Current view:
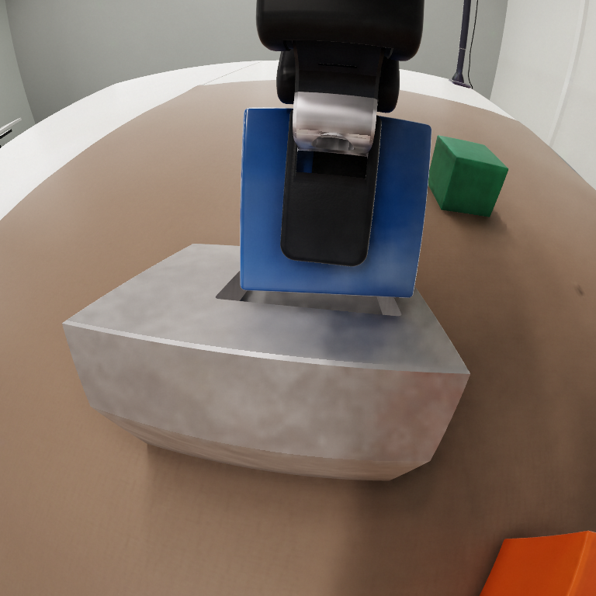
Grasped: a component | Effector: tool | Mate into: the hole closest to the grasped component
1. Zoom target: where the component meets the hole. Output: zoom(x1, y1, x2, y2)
zoom(100, 100, 440, 440)
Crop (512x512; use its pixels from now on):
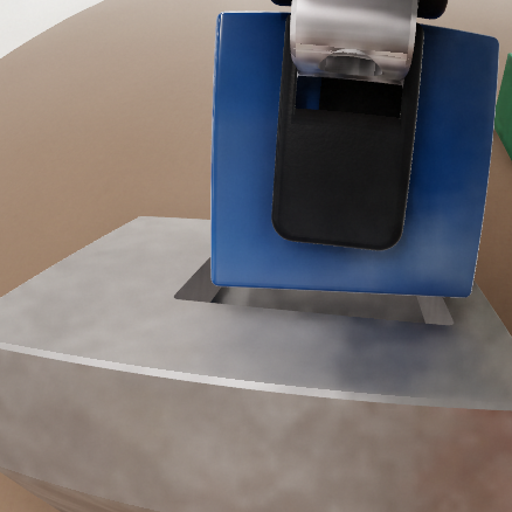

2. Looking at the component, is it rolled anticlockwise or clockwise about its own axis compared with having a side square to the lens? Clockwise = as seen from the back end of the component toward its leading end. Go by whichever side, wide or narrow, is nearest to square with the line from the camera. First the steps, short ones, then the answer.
Across its leading end, its midline runs from [229, 252] to [437, 263]
Square to the camera, that would run from [231, 249] to [439, 265]
So it's rolled about 5° anticlockwise
Answer: anticlockwise

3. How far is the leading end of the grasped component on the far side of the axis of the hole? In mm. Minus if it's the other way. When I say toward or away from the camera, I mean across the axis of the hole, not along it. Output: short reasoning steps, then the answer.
Leading end at [335, 257], hole at [320, 265]
Gap along the axis ≈ 2.7 mm
Pushed straight in, it lands at [334, 268]
Its miss has a component of 0.9 px nearer to the camera
Scale that way ≈ 1.37 px/mm
Offset = 0.9 / 1.37 = 0.7 mm
Answer: -0.7

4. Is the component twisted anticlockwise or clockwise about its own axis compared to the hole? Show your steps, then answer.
Across its leading end, its midline runs from [229, 252] to [437, 263]
Matched to the hole, that would run from [231, 249] to [440, 266]
So it's rolled about 6° anticlockwise
Answer: anticlockwise

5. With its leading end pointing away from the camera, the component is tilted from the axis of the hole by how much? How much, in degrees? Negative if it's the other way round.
-2

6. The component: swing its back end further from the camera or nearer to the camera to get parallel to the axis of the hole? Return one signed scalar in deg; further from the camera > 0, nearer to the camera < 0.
-2
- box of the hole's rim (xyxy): [170, 229, 455, 326]
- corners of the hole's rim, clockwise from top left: [236, 229], [417, 245], [455, 326], [170, 298]
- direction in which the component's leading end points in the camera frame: [-0.05, 0.93, 0.36]
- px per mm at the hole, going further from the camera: 1.4
